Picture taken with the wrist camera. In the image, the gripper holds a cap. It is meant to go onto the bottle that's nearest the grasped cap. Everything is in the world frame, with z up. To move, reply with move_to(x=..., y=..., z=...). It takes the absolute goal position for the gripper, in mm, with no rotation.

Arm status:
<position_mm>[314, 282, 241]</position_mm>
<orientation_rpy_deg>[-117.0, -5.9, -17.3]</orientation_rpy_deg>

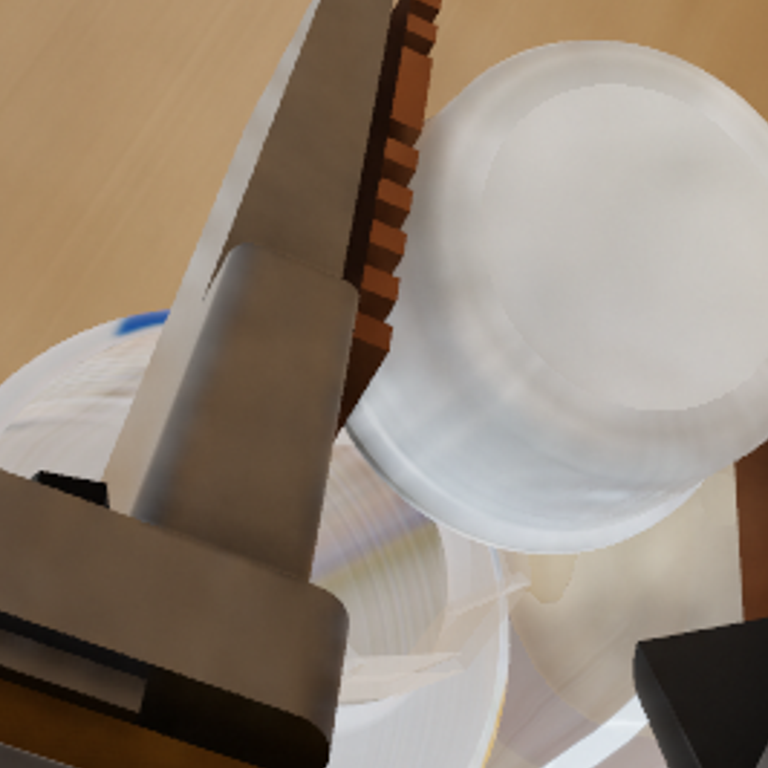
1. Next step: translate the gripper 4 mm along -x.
move_to(x=310, y=282, z=241)
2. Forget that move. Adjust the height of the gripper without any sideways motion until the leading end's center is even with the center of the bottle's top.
move_to(x=314, y=282, z=204)
